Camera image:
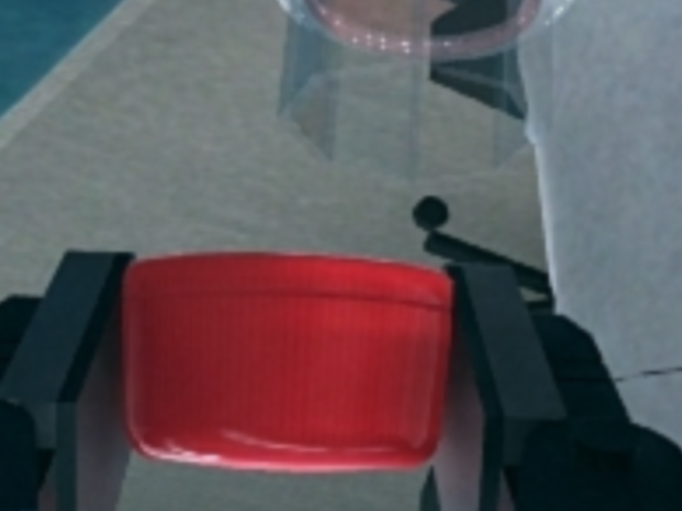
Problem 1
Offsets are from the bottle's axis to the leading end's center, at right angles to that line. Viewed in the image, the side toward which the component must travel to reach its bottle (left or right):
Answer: Right

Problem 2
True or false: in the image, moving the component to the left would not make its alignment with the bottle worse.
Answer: False

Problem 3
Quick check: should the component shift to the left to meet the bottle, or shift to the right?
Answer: It should shift to the right.

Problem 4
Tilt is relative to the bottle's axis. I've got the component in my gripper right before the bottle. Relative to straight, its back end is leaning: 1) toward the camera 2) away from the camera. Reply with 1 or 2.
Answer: 2

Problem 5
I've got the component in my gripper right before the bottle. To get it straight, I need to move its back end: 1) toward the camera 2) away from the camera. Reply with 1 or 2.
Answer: 1

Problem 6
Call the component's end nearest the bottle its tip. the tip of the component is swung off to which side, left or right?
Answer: left

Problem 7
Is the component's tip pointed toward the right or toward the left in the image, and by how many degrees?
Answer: Toward the left, 3°

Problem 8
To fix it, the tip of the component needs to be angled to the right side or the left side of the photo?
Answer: It needs to be angled to the right side.

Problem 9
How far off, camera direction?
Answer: 8.3 mm too far from the camera.

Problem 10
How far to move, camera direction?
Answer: 8.3 mm toward the camera.

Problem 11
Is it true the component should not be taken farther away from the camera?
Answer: Yes
